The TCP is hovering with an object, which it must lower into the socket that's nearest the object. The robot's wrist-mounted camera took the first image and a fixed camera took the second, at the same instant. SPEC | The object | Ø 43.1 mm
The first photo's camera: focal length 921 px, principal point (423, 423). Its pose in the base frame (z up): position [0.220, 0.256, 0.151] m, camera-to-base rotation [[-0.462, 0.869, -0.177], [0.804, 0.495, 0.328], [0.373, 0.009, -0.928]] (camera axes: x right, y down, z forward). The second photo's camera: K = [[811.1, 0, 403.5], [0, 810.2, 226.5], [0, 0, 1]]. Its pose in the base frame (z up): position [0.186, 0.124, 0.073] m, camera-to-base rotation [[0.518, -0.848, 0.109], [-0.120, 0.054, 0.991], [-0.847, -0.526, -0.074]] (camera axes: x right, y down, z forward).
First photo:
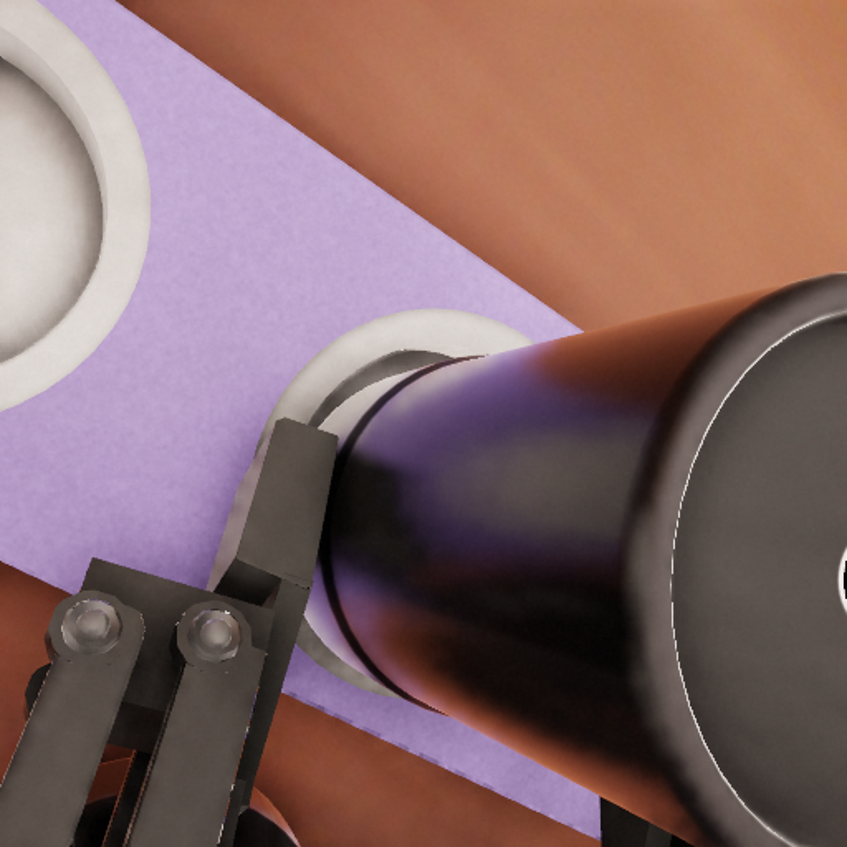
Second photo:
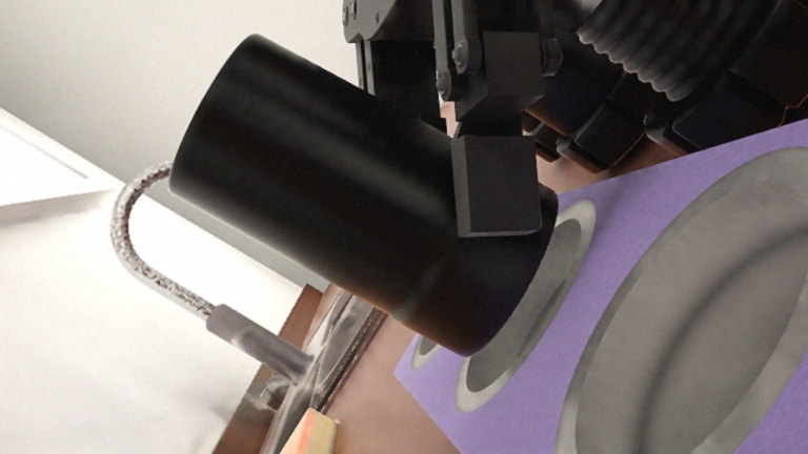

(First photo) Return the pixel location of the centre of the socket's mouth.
(441, 504)

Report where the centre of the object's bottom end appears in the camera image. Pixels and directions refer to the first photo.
(435, 527)

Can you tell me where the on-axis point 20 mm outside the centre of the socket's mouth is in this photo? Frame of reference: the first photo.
(504, 518)

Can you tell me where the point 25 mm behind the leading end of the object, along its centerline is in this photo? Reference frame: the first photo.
(522, 538)

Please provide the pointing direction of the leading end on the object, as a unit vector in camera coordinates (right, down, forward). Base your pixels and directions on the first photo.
[-0.38, 0.06, 0.92]

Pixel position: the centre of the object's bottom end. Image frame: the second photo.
(507, 273)

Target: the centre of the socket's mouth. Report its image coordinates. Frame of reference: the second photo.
(521, 303)

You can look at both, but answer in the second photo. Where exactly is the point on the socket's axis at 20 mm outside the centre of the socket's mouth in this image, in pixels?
(448, 258)

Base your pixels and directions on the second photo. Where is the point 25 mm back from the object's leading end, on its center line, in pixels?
(412, 221)

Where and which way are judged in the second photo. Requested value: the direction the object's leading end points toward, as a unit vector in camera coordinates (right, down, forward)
[0.87, 0.48, 0.11]

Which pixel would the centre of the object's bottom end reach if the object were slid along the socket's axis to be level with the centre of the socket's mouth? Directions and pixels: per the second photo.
(532, 288)

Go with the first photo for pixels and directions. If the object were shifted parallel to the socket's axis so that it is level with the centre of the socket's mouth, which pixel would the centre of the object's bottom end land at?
(417, 522)

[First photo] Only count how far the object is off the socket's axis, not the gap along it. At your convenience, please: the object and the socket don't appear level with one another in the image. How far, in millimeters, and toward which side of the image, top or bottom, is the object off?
Toward the bottom, 3 mm

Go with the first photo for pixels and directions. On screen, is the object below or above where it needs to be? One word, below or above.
below

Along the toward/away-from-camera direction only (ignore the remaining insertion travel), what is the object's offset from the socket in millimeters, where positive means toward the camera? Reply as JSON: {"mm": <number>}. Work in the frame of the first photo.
{"mm": 3}

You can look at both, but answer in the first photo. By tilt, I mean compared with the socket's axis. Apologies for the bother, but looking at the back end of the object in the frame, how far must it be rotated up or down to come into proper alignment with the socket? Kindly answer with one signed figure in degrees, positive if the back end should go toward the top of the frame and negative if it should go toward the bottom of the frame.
-4°

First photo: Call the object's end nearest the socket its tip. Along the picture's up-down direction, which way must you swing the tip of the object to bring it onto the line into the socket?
Upward

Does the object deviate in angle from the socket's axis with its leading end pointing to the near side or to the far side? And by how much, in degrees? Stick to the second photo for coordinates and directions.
far side, 2 deg

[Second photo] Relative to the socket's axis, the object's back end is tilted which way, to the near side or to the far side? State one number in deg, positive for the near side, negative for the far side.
2
